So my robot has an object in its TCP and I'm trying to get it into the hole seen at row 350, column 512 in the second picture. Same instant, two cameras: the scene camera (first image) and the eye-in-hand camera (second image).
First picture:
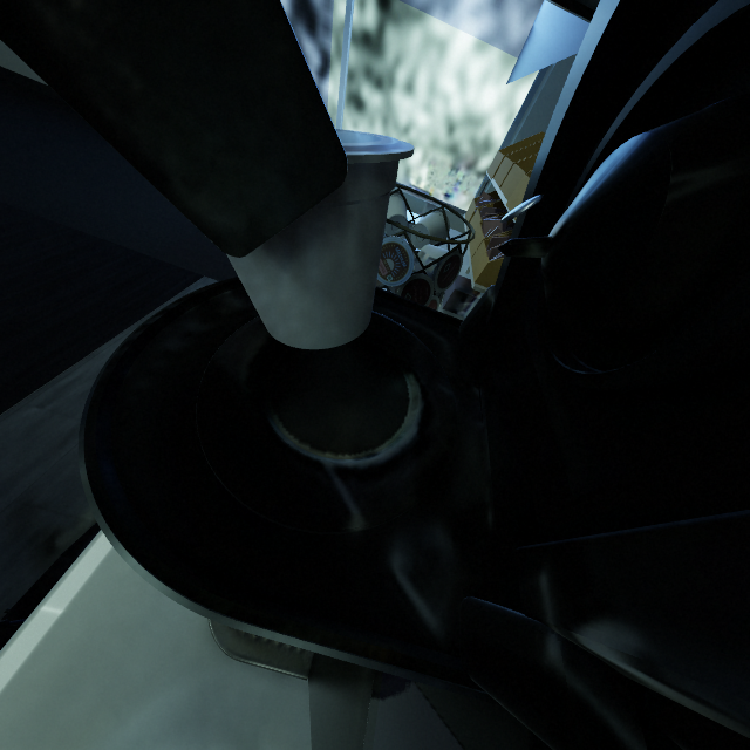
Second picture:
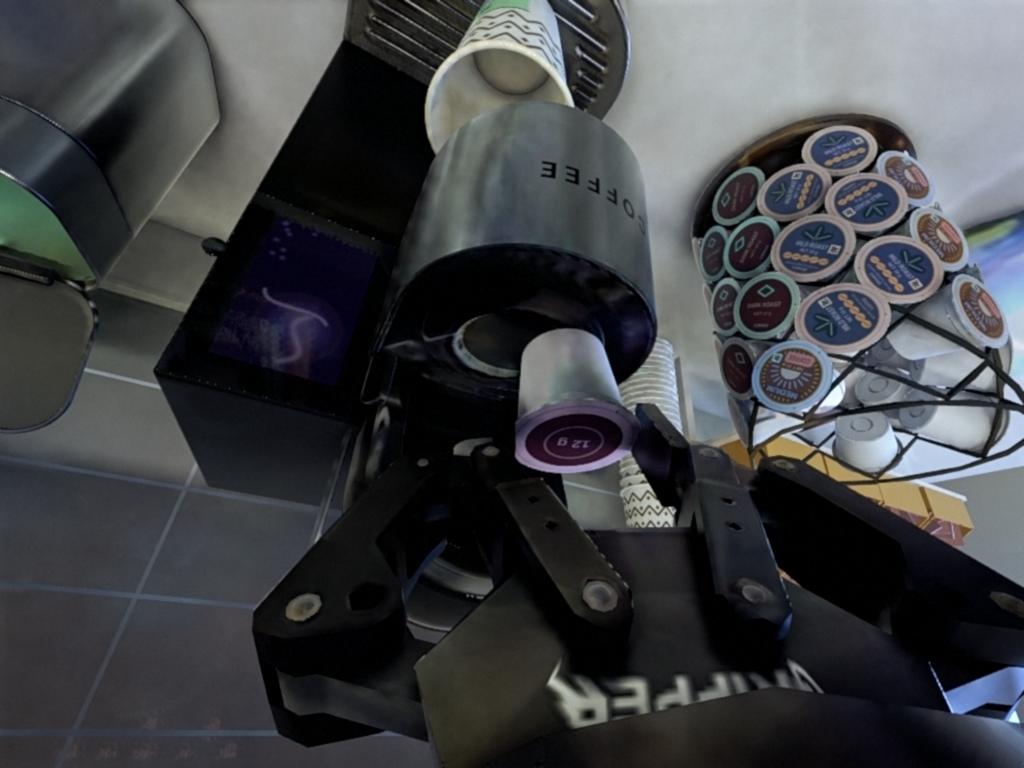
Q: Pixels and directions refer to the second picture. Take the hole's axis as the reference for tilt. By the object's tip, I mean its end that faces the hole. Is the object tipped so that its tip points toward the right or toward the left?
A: Its tip points toward the left.
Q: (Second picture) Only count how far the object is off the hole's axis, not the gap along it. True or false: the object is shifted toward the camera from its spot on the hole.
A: True
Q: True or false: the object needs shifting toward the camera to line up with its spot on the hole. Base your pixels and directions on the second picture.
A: False
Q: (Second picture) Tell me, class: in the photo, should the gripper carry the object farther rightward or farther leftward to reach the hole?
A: It should carry it farther leftward.
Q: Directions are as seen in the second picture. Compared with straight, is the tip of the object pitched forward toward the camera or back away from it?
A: The tip is pitched back away from the camera.
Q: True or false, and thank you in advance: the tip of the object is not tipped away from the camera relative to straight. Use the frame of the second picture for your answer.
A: False
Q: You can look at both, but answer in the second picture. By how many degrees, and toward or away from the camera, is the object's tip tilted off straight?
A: 11 degrees, away from the camera.
